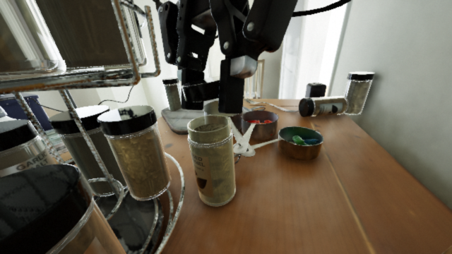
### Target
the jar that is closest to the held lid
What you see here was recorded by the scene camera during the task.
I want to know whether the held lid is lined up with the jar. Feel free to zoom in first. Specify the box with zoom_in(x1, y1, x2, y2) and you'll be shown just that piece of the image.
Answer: zoom_in(180, 50, 290, 160)
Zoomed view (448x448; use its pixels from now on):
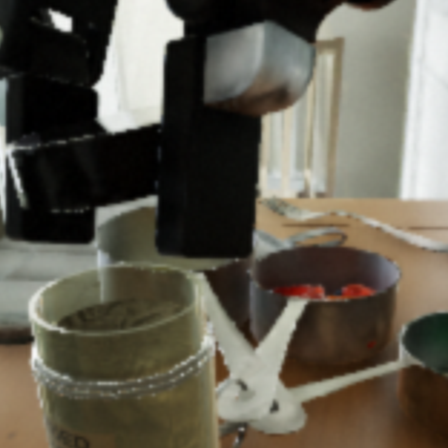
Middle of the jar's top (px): (117, 294)
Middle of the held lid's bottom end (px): (126, 180)
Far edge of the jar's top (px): (114, 264)
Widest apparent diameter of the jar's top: 176 px
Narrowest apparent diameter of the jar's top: 68 px
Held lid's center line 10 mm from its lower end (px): (115, 133)
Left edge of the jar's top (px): (28, 304)
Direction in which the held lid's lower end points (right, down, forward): [0.19, 0.90, 0.39]
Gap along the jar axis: 25.7 mm
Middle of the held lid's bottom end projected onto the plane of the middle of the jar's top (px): (138, 290)
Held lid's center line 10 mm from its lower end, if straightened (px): (120, 132)
